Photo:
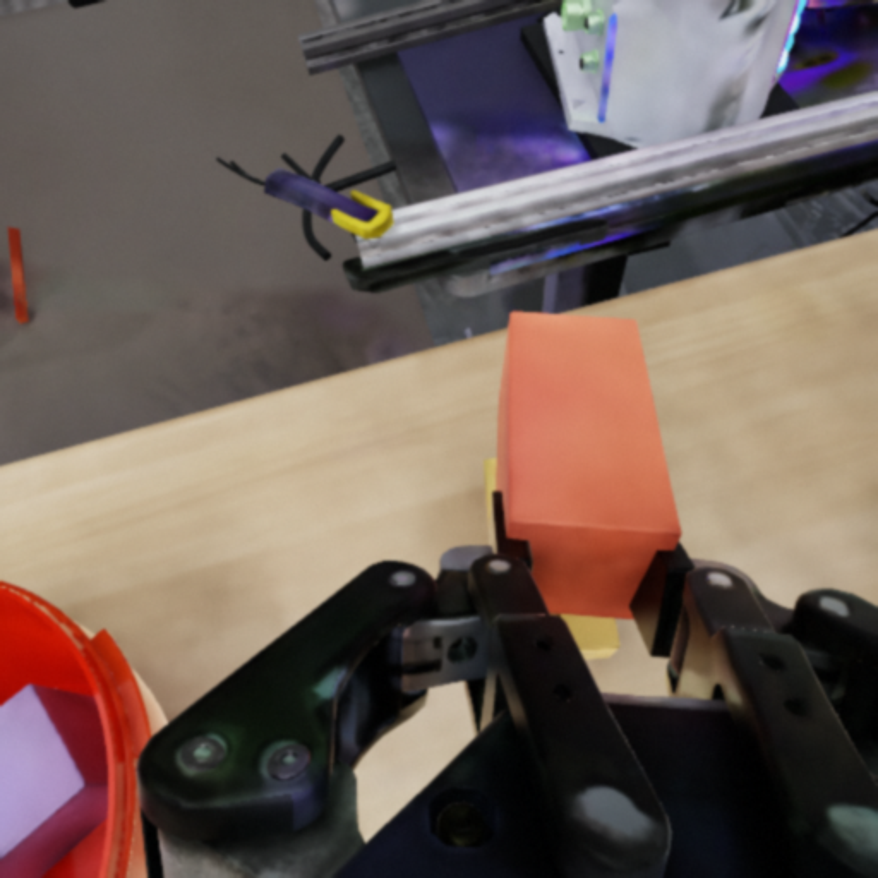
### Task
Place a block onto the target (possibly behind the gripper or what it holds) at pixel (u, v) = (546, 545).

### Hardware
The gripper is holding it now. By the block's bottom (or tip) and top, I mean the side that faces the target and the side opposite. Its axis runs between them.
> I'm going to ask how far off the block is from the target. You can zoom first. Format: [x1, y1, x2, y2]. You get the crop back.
[340, 350, 770, 780]
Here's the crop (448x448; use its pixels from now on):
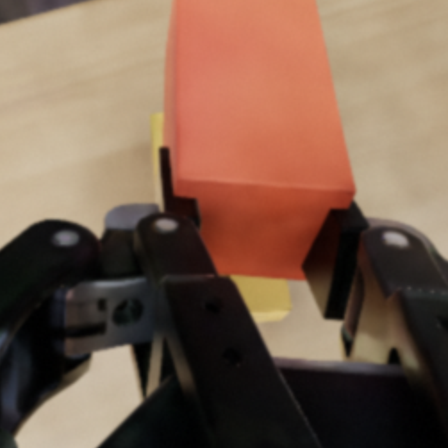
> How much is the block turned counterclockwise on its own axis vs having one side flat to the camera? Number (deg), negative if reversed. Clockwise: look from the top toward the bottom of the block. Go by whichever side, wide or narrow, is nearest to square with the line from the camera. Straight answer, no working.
13
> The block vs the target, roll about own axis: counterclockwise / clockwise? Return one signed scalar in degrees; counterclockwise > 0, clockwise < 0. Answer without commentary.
-8
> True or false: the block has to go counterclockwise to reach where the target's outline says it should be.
True.
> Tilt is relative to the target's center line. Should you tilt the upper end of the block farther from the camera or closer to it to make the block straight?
closer
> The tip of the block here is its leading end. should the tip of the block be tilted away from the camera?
yes
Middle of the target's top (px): (215, 203)
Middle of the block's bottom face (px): (228, 152)
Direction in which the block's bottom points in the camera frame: [-0.02, 0.70, 0.72]
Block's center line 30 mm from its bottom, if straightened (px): (240, 104)
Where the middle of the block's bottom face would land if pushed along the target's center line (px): (215, 204)
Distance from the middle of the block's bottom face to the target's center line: 0.05 cm
